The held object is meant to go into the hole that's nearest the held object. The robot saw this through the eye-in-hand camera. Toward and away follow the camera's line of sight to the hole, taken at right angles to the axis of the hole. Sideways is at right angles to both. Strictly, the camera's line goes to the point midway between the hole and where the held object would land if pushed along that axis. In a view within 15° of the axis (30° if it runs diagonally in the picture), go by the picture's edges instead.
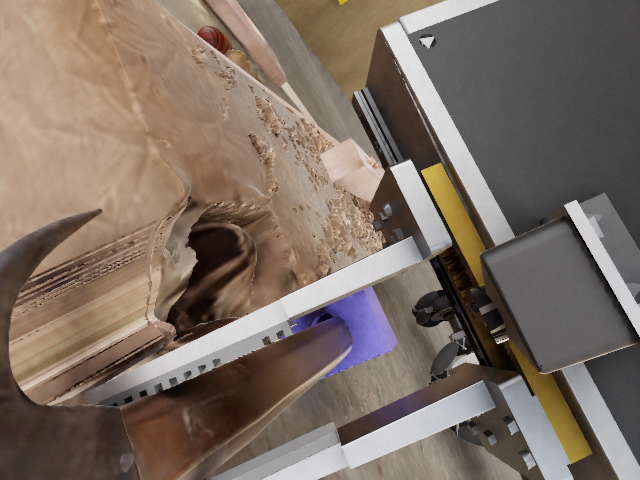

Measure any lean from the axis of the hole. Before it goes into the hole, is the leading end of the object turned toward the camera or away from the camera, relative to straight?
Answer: away
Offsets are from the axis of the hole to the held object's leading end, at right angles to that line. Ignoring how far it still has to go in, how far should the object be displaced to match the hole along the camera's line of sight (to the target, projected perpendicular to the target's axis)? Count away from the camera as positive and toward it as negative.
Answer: +8 mm
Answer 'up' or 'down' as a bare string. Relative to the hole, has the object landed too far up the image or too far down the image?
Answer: down
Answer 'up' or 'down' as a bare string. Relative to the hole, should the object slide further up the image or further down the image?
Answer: up
